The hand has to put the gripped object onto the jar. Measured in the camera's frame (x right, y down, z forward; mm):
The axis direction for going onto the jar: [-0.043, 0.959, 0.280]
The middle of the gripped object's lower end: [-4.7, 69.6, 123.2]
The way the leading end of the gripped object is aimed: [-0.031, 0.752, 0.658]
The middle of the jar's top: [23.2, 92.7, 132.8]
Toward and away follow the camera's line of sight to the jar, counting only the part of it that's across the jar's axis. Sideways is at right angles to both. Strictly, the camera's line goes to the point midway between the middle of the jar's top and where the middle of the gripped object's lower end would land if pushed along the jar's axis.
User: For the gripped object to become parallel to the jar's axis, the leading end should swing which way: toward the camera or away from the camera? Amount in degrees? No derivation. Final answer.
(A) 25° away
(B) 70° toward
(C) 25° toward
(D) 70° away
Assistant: C
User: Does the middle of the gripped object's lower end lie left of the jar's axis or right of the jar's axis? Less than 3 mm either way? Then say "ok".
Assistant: Left
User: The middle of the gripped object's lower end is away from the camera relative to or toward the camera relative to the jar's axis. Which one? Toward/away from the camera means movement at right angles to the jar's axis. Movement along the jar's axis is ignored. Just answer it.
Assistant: Toward
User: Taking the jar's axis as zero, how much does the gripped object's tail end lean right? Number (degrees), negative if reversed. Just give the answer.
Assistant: 3
